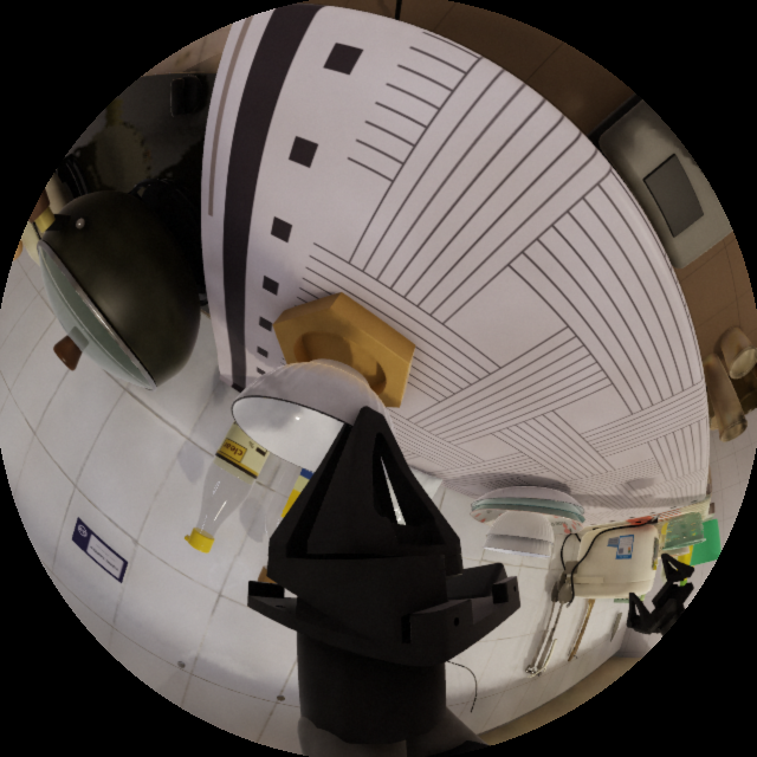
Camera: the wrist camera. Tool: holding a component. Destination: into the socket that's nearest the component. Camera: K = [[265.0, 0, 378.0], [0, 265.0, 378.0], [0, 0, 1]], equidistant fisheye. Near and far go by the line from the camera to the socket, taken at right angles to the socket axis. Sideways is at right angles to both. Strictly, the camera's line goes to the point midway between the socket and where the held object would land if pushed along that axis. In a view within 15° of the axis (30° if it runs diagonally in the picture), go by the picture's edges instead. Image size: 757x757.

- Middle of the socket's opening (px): (337, 368)
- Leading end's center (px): (335, 383)
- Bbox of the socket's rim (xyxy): [293, 331, 386, 398]
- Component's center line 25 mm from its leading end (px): (324, 411)
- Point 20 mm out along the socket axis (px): (327, 388)
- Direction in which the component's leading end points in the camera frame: [0.22, -0.76, 0.60]
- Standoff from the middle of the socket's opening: 18.3 mm
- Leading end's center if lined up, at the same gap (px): (328, 386)
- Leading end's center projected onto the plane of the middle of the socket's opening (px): (345, 365)
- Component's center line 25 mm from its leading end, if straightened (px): (321, 411)

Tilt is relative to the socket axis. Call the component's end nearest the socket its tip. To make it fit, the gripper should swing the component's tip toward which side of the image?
Right

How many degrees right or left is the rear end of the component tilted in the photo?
4° right.

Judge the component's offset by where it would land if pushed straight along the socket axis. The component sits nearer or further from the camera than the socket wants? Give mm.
Nearer, 9.6 mm.

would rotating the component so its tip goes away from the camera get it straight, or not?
no

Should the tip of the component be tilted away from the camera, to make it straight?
No
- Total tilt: 7°
